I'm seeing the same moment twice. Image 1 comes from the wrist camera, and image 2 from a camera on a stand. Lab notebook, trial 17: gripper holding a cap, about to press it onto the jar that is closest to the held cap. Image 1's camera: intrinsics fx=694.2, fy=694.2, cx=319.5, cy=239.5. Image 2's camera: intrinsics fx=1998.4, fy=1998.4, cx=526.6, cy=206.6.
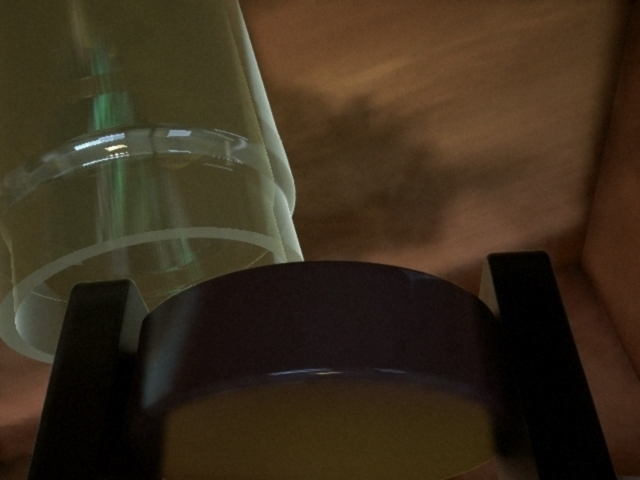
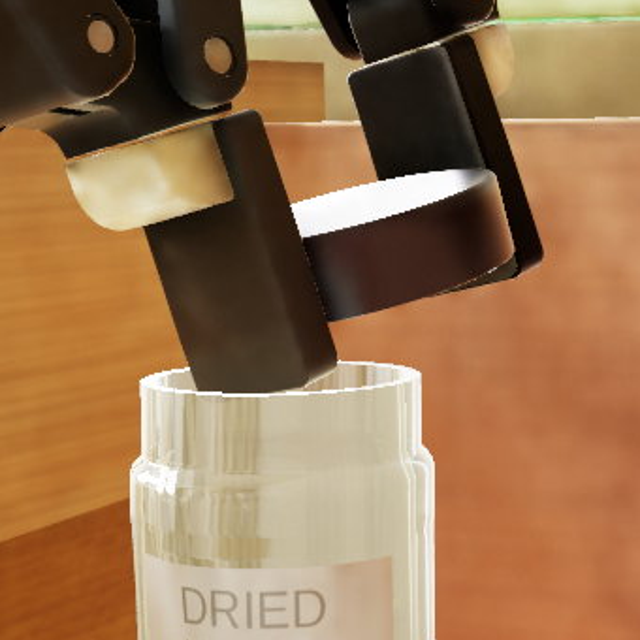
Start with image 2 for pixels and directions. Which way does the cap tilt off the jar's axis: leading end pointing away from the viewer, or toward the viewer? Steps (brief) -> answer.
If it were straight, the cap would be seen about 85° from end-on
It's seen about 80° from end-on
Its back end leans 85 - 80 = 5° toward the viewer, so its leading end points away from the viewer
Final answer: Away
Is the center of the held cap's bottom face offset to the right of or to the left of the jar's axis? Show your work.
Leading end at [367, 286], jar at [281, 375]
Gap along the axis ≈ 10.9 mm
Pushed straight on, it lands at [369, 361]
Its miss has a component of 88.6 px to the right
Scale that way ≈ 7.07 px/mm
Offset = 88.6 / 7.07 = 12.5 mm
Final answer: Right
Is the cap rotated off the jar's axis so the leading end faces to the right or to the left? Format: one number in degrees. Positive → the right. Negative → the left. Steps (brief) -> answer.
Leading end at [367, 286]
10 mm back along its center line: [350, 220]
If it were straight, that would be at [365, 218]
The difference has a component of 15.1 px to the left
At about 6.93 px/mm, that's 15.1 / 6.93 = 2.2 mm
Its back end leans asin(2.2 / 10) = 13° that way, so its leading end points to the right
Final answer: +13
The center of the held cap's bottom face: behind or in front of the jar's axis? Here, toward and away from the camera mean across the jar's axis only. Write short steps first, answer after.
Image 2: leading end at [367, 286], jar at [281, 375]
Image 1: leading end at [317, 354], jar at [161, 309]
Let g be the gap along the axis, d the offset away from image 2's camera, and s the offset to the right in image 2
s ≈ 12.5 mm
In image 2 it looks 12.3 mm out along the axis: 0.99 g + 0.12 d = 12.3
In image 1 it looks 17.6 mm across the axis (right is positive): 0.6 d + 0.8 s = 17.6
Solving: g = 10.9 mm, d = 12.7 mm
Final answer: Behind
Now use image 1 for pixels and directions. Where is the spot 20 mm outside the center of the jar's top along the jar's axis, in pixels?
[186, 466]
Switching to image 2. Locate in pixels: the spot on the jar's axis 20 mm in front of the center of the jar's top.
[277, 231]
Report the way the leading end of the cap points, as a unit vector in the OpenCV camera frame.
[0.23, 0.96, 0.15]
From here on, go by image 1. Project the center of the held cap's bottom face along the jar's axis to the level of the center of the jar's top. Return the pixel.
[296, 276]
